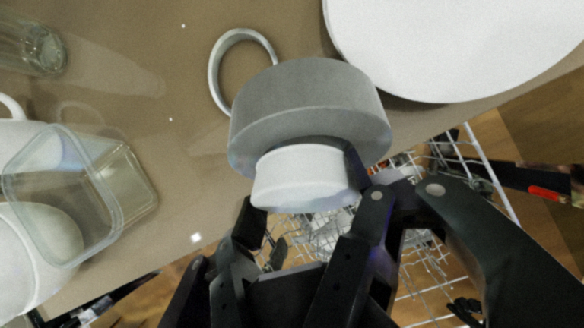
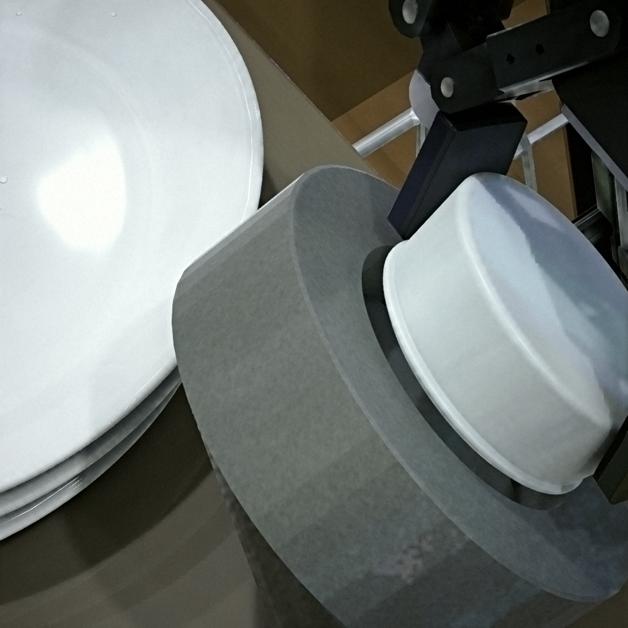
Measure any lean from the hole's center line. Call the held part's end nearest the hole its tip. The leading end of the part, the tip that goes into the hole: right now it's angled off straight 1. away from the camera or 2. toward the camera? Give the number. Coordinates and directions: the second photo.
1
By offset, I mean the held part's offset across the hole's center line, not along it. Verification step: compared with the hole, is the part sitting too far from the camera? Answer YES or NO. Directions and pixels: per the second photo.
NO
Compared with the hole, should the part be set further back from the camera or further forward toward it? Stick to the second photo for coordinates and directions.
Further back
